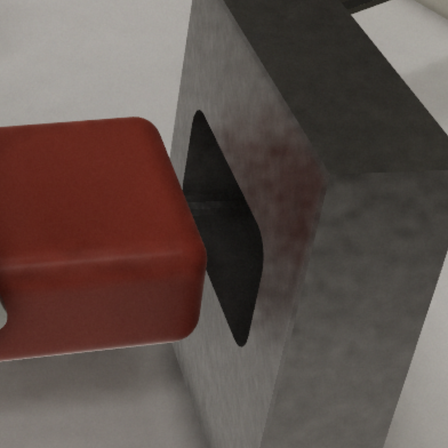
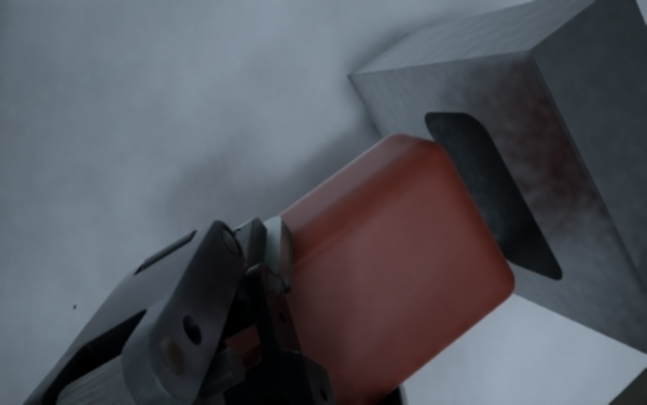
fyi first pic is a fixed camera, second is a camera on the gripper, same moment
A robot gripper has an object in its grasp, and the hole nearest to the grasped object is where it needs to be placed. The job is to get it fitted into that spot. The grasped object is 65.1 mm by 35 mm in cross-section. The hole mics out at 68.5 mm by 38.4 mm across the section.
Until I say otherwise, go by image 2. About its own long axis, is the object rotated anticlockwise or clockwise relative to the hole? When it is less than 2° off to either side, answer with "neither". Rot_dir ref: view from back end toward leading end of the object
clockwise
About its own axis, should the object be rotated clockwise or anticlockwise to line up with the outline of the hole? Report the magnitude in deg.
3° anticlockwise
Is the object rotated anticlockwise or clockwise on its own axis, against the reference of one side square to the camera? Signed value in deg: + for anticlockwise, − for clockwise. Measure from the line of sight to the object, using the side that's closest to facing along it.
-29
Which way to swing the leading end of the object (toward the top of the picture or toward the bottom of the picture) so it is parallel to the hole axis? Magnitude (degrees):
1° up
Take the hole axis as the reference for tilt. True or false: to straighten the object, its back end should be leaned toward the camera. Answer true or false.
true
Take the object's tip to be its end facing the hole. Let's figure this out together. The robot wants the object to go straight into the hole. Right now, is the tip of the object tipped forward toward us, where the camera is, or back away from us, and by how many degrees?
Forward toward us, 3 degrees.
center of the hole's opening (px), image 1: (218,222)
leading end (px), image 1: (179,221)
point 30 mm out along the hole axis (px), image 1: (111,227)
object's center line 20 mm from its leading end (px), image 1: (108,228)
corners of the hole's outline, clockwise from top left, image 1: (195,98), (267,245), (243,361), (179,204)
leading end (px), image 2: (462,205)
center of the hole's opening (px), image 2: (491,195)
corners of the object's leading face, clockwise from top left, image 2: (405,130), (444,140), (521,281), (477,257)
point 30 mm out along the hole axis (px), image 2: (425,248)
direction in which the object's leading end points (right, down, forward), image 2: [0.80, -0.59, 0.13]
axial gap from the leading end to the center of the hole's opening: 10 mm
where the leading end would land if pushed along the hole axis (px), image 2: (484,187)
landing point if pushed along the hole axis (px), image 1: (214,220)
